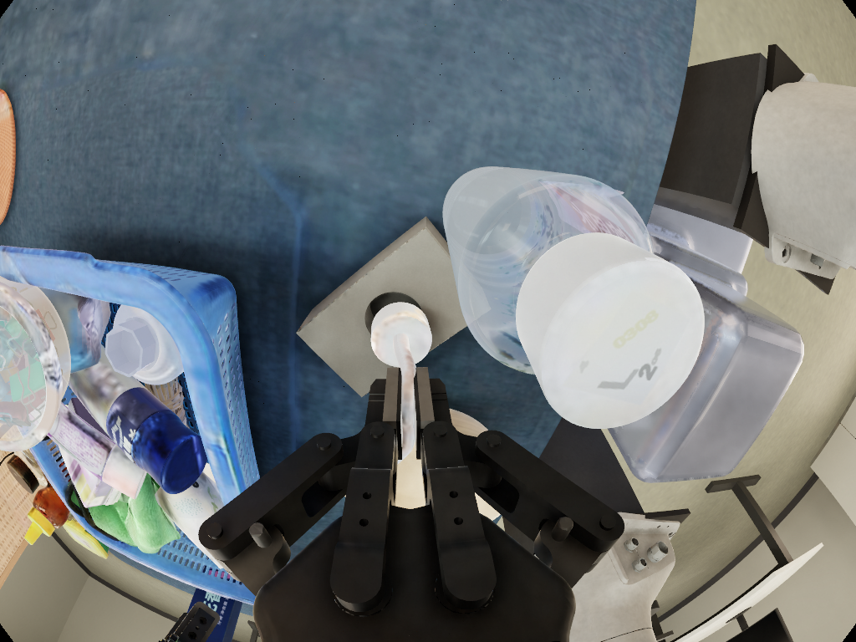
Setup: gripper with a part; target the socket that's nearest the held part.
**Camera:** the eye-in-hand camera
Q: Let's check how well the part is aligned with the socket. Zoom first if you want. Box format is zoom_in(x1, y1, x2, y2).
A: zoom_in(310, 230, 500, 420)
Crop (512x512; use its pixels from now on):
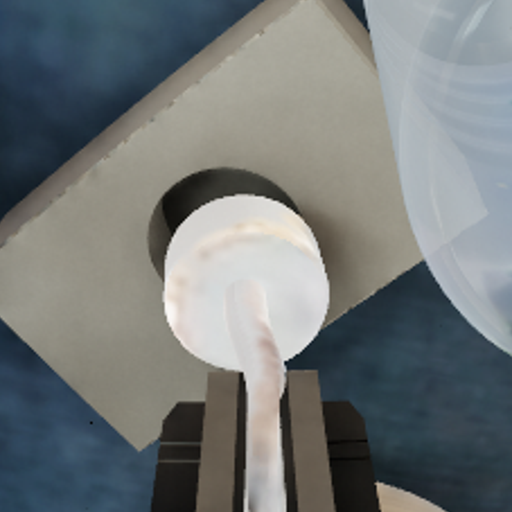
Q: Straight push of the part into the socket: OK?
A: Not yet. Swing the part's tail end 6.3° left, pivoting on its leading end. Move the part 3.8 mm left and 2.7 mm closer to the camera. Then push it straight in.
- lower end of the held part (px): (242,263)
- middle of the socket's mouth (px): (226,243)
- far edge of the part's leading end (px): (231,328)
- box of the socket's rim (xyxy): [147, 167, 307, 313]
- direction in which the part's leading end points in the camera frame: [-0.12, -0.42, 0.90]
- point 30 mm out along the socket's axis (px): (213,316)
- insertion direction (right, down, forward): [0.00, -0.43, 0.90]
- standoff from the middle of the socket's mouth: 2.4 mm
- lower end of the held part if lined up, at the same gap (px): (225,248)
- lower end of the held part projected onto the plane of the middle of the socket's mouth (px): (243,258)
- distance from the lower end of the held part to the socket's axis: 4.7 mm
